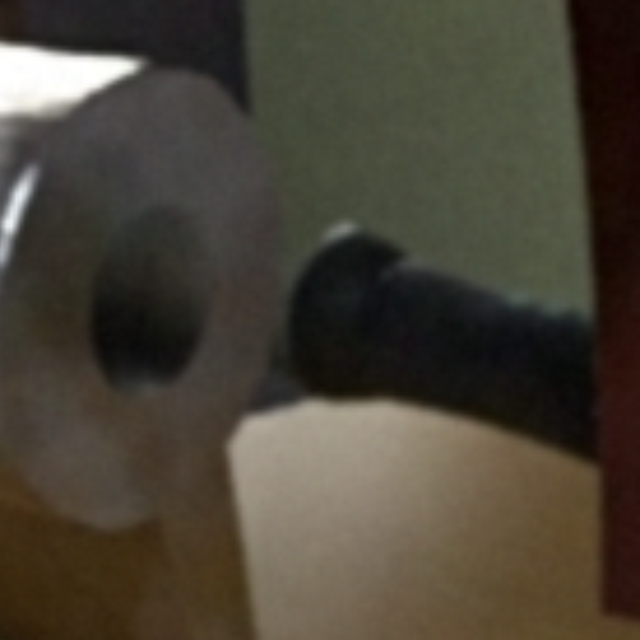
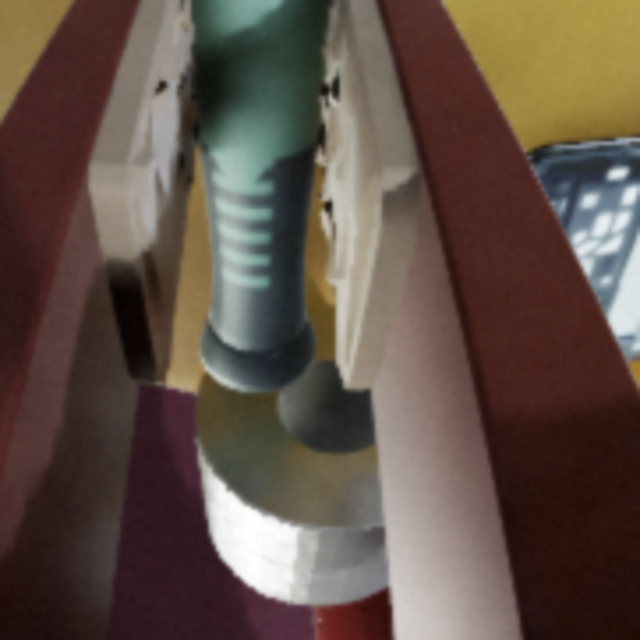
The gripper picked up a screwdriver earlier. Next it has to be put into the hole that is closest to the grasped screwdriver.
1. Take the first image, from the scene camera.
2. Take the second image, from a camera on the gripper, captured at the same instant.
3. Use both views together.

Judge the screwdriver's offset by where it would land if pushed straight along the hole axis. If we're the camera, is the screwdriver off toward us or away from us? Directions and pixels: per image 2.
away from us
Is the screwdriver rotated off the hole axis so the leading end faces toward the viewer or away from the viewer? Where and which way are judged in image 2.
toward
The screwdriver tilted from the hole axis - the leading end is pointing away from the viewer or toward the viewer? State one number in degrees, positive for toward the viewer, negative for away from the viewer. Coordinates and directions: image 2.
3
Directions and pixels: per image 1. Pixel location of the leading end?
(316, 307)
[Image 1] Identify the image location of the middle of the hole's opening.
(153, 302)
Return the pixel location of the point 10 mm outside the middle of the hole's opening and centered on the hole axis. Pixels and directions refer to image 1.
(247, 324)
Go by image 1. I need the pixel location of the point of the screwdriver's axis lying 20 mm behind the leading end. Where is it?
(517, 365)
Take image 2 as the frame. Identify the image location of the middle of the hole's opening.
(337, 405)
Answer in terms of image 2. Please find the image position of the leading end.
(257, 358)
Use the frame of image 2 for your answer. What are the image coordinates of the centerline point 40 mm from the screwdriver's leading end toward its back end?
(260, 93)
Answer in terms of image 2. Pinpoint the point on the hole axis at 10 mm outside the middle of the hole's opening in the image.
(343, 364)
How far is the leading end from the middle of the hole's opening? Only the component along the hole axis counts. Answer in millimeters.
9.4 mm
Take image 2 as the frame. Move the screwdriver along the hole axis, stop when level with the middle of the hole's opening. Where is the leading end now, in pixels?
(257, 396)
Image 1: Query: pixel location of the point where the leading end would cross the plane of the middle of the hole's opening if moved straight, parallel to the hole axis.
(230, 288)
